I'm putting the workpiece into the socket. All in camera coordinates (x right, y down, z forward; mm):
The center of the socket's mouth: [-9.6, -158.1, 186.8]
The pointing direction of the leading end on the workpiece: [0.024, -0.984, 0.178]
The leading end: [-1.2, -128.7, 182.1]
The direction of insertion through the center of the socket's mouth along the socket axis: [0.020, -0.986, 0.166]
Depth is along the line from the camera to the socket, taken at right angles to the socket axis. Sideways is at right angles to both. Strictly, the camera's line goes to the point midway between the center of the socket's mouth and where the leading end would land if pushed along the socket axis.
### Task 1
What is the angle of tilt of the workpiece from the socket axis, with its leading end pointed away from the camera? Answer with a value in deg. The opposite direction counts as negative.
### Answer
1

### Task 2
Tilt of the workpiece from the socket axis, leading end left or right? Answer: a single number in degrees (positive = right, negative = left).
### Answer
0

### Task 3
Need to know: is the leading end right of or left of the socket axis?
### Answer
Right
